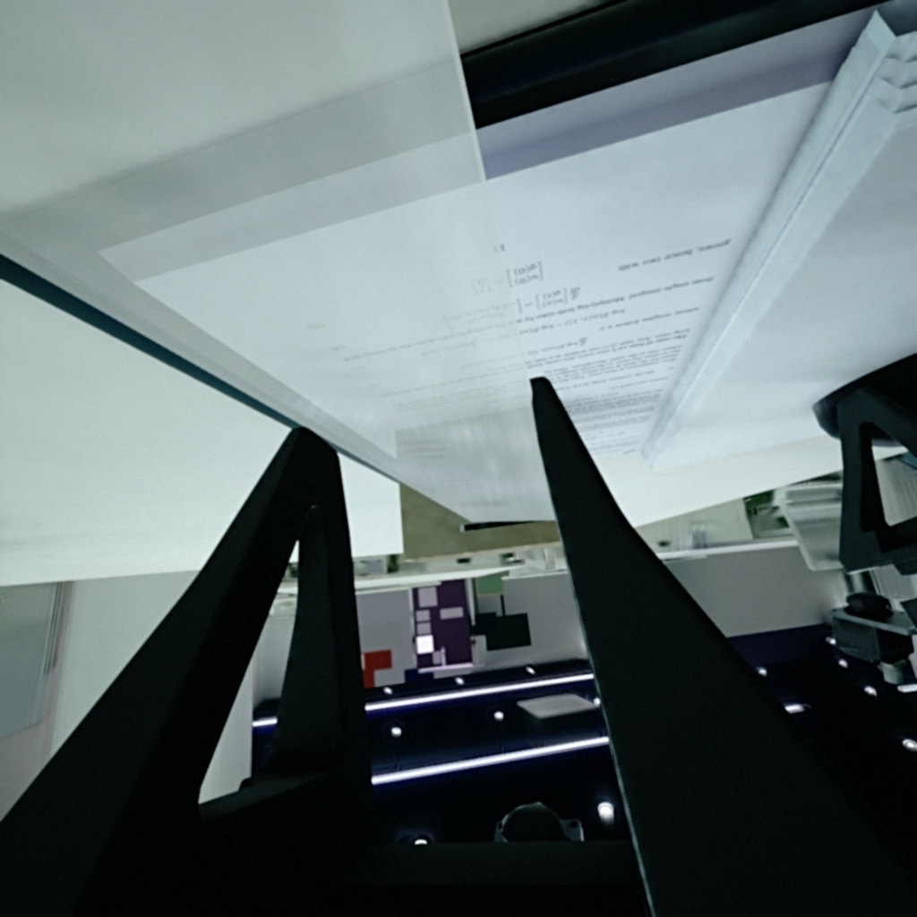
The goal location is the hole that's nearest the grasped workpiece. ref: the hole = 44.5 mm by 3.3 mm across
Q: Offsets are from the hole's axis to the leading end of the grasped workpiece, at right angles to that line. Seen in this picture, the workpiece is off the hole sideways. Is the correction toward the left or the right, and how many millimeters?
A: Toward the left, 4 mm
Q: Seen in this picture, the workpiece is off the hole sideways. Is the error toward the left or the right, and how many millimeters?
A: Toward the right, 4 mm
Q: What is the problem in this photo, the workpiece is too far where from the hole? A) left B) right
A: B
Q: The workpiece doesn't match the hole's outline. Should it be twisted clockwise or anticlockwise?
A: anticlockwise
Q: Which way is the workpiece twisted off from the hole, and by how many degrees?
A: Clockwise, 6°
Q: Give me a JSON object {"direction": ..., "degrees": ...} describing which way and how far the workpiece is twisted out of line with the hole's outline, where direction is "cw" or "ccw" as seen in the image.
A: {"direction": "cw", "degrees": 6}
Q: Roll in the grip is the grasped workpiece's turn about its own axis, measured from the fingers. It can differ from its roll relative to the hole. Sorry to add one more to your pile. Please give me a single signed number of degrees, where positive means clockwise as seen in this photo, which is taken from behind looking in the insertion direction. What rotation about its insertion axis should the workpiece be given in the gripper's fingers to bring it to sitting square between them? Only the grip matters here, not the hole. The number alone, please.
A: -7
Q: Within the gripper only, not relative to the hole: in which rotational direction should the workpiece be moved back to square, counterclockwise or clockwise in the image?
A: Counterclockwise
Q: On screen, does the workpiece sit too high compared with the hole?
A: Yes
